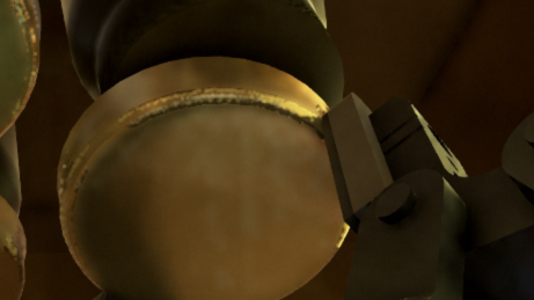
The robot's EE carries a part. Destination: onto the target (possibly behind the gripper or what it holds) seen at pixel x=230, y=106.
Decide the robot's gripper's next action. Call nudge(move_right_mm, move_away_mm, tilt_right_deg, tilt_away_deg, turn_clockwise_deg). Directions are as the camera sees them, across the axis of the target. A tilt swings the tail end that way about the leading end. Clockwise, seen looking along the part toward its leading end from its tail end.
nudge(8.3, -8.4, 4, 8, 0)
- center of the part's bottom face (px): (209, 183)
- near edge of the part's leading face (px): (163, 60)
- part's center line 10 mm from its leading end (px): (215, 218)
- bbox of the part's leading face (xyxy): [57, 54, 347, 286]
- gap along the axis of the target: 8.2 mm
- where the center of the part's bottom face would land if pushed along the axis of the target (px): (199, 154)
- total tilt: 9°
